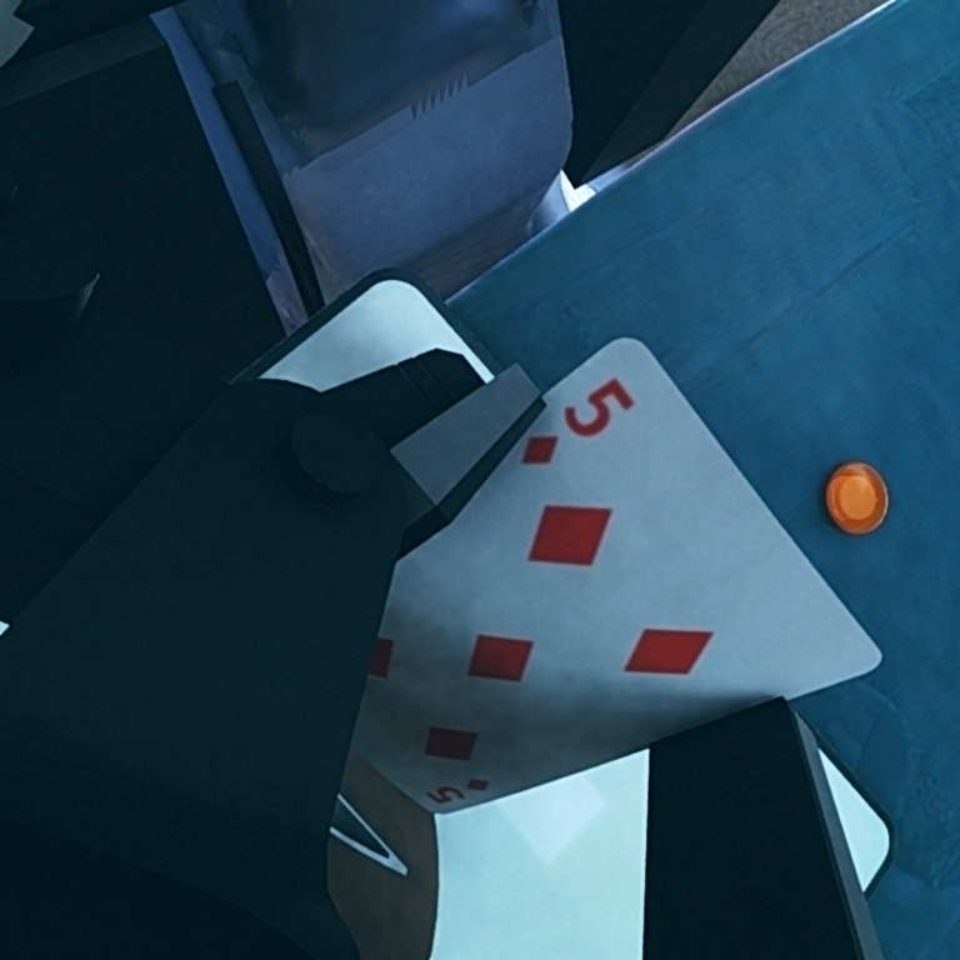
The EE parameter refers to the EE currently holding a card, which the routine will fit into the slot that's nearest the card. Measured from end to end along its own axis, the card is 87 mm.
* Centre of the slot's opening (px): [284, 764]
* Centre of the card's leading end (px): [344, 727]
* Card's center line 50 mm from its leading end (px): [533, 632]
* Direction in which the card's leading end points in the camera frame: [-0.71, 0.53, 0.47]
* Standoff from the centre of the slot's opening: 9.1 mm
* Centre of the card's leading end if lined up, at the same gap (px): [319, 739]
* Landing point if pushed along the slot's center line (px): [311, 750]

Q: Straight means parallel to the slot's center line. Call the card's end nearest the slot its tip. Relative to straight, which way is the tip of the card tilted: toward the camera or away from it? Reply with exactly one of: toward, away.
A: away

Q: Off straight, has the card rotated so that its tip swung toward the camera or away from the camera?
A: Away from the camera

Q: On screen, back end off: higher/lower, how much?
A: Lower, 5.2°

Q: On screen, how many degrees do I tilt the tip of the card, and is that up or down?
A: 5.2°, down

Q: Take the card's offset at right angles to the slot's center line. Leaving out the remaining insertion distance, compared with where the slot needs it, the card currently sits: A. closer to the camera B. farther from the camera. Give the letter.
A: B
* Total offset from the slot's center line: 7.7 mm
